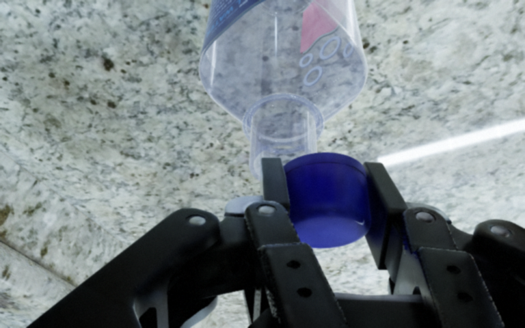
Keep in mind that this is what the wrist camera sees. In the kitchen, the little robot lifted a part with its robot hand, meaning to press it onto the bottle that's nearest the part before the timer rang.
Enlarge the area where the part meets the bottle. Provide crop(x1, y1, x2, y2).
crop(190, 98, 420, 328)
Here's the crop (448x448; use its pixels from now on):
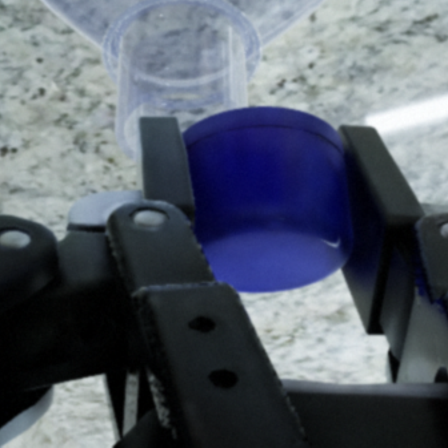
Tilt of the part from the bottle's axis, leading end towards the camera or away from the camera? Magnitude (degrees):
towards, 8°
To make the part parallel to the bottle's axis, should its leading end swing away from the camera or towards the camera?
away
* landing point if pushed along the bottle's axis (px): [254, 133]
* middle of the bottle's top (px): [182, 132]
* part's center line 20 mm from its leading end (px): [263, 253]
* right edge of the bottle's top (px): [250, 130]
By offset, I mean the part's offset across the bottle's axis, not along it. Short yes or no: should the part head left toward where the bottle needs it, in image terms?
Yes
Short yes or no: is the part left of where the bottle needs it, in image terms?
No
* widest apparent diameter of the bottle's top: 135 px
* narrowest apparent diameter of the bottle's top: 88 px
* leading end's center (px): [255, 153]
